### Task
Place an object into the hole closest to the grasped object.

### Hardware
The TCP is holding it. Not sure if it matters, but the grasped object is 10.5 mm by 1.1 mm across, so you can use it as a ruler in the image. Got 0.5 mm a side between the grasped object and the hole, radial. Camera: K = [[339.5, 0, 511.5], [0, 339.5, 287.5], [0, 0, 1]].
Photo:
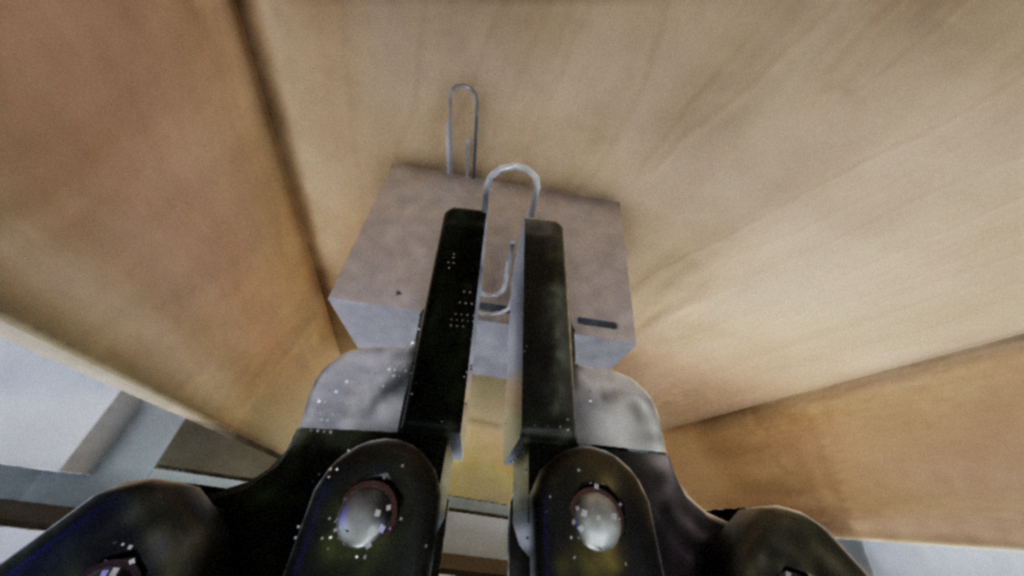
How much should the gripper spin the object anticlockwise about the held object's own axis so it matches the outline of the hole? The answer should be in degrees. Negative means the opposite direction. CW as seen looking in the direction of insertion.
-12

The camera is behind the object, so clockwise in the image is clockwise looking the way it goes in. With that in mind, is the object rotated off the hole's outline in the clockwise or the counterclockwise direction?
It's rotated off in the counterclockwise direction.

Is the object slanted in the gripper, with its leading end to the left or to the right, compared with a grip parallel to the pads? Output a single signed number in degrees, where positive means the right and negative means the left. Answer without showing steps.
0

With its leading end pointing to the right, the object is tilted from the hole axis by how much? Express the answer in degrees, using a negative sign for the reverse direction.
1

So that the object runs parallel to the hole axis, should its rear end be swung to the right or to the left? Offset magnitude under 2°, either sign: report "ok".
ok

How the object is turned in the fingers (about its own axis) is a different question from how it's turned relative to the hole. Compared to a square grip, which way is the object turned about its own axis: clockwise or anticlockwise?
anticlockwise

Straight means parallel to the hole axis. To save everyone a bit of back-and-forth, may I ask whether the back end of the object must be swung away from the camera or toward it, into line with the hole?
Away

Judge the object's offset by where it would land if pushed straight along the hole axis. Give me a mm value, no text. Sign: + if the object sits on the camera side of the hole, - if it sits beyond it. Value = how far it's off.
3.6

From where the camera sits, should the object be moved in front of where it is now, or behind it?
behind
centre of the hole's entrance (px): (499, 308)
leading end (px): (491, 315)
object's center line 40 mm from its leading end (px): (505, 208)
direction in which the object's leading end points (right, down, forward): [-0.11, 0.52, 0.85]
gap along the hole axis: 1.8 mm
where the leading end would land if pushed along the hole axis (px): (490, 318)
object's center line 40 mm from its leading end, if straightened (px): (509, 202)
